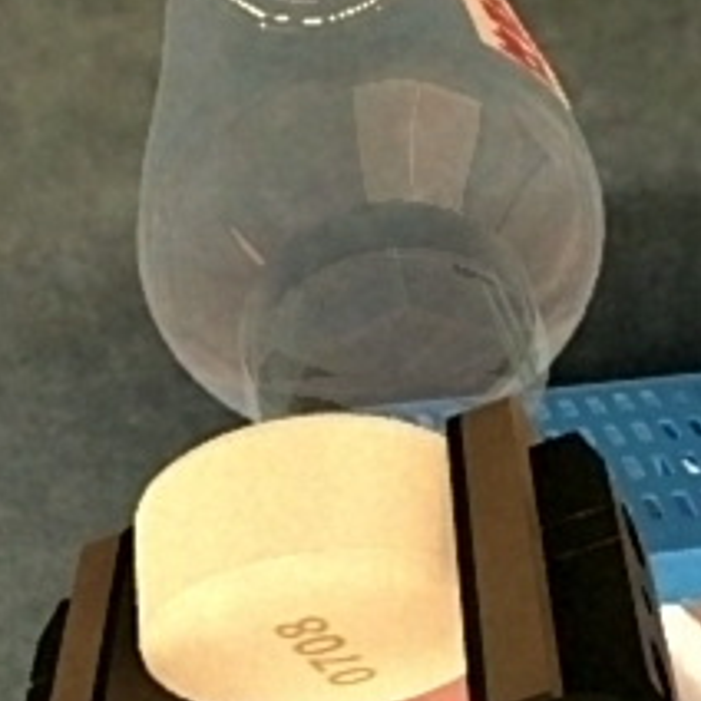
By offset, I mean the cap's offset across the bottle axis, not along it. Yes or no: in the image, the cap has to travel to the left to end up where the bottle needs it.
No

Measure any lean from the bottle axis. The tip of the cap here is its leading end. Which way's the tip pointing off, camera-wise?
Toward the camera.

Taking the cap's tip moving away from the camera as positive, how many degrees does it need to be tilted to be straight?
16°

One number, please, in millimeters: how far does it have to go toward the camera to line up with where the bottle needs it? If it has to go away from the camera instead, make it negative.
+2.7 mm
